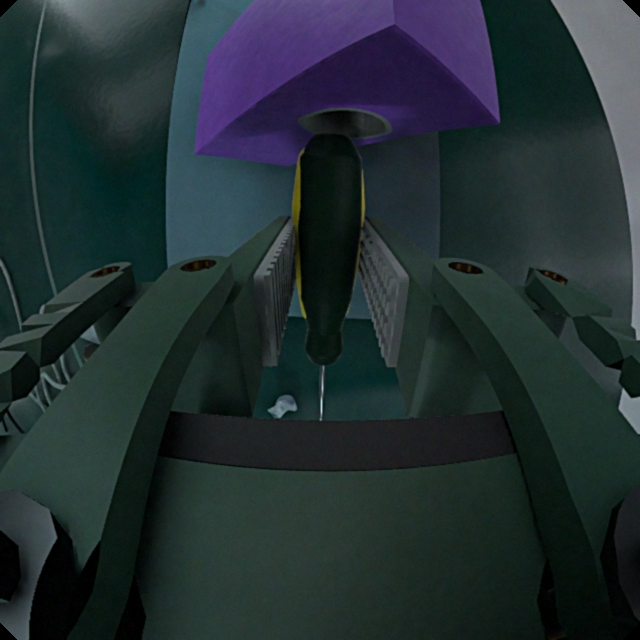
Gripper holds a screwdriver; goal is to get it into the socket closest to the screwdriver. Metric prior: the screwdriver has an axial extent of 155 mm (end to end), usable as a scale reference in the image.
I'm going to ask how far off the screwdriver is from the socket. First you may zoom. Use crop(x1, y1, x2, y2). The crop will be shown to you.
crop(110, 0, 500, 390)
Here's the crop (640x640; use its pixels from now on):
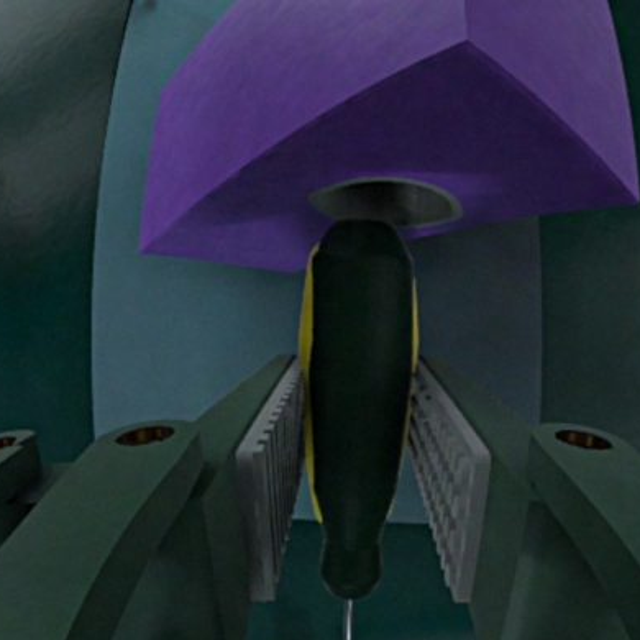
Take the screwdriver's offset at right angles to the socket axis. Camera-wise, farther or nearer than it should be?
Farther
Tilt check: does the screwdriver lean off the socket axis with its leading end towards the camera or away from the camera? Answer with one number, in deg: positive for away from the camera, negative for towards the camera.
-9
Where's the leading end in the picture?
[362, 218]
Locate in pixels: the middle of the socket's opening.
[387, 205]
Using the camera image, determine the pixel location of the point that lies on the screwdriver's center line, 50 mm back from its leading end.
[355, 433]
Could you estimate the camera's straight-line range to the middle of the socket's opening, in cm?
11.3 cm
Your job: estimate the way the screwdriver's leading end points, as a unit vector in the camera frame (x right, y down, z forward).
[0.03, -0.91, -0.41]
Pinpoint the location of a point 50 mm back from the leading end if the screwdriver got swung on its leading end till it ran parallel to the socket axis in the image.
[354, 439]
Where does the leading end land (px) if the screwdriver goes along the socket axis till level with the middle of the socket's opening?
[363, 211]
